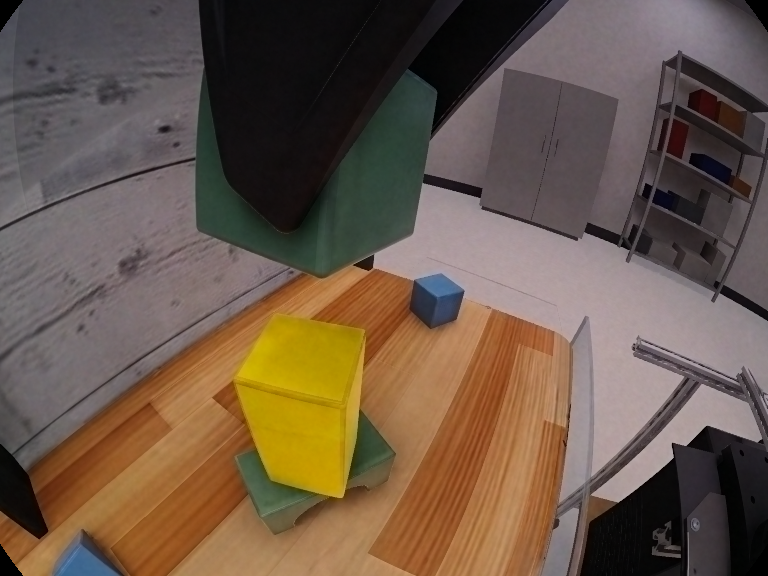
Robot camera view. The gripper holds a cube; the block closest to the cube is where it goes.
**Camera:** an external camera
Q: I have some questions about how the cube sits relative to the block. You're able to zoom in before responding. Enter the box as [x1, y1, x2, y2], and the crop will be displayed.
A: [130, 160, 510, 540]
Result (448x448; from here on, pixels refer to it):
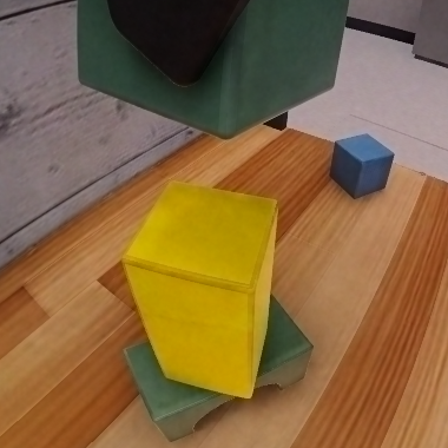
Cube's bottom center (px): [210, 86]
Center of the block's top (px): [204, 226]
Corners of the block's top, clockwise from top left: [170, 178], [279, 198], [253, 291], [118, 257]
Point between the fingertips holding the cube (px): [216, 35]
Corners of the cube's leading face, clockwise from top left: [75, 86], [202, 56], [335, 91], [227, 146]
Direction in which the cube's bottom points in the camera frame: [-0.14, 0.89, 0.43]
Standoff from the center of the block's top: 36 mm
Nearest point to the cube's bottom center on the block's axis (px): [198, 69]
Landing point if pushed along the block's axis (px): [214, 250]
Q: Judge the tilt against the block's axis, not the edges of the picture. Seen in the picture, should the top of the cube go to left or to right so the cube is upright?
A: left
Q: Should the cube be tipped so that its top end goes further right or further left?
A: left
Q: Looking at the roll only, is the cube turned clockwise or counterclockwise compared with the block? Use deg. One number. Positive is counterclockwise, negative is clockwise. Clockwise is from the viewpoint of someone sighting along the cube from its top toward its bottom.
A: -21
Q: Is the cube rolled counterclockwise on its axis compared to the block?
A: No
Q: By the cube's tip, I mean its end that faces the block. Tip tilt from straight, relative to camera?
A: 6° toward the camera.
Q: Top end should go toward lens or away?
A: toward
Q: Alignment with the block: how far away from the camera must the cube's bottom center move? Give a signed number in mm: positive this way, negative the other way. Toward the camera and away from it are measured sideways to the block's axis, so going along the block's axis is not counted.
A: 7
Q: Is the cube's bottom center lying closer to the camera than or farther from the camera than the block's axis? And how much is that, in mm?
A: 7 mm closer
